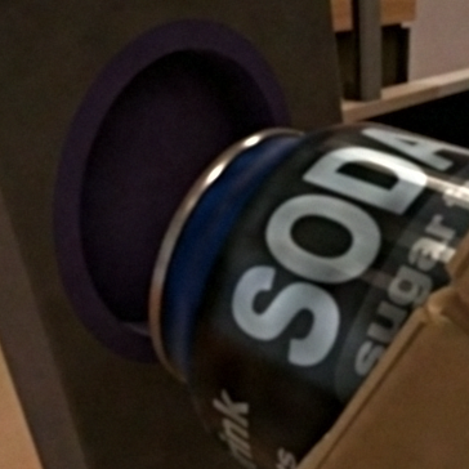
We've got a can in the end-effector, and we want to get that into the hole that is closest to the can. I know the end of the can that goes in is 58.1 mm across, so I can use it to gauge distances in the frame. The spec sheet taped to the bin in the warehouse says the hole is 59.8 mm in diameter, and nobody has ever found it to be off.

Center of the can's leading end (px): [246, 258]
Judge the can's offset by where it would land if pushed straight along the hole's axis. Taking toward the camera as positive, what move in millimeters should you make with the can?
7 mm
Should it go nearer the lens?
Yes
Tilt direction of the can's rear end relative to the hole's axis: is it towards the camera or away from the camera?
Away
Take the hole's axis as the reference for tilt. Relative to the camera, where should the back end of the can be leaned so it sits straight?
Toward the camera
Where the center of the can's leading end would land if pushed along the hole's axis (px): [203, 246]
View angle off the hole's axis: 48°
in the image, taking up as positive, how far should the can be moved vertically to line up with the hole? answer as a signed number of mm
+10 mm
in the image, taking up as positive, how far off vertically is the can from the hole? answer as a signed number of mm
-10 mm
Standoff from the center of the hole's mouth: 12 mm
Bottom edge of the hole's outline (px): [159, 336]
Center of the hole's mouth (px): [193, 195]
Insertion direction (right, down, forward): [-0.70, -0.15, 0.70]
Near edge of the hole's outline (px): [85, 164]
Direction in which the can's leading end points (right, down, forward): [-0.69, -0.31, 0.66]
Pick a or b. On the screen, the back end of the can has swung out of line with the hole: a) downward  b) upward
a
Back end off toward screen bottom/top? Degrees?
Toward screen bottom, 9°
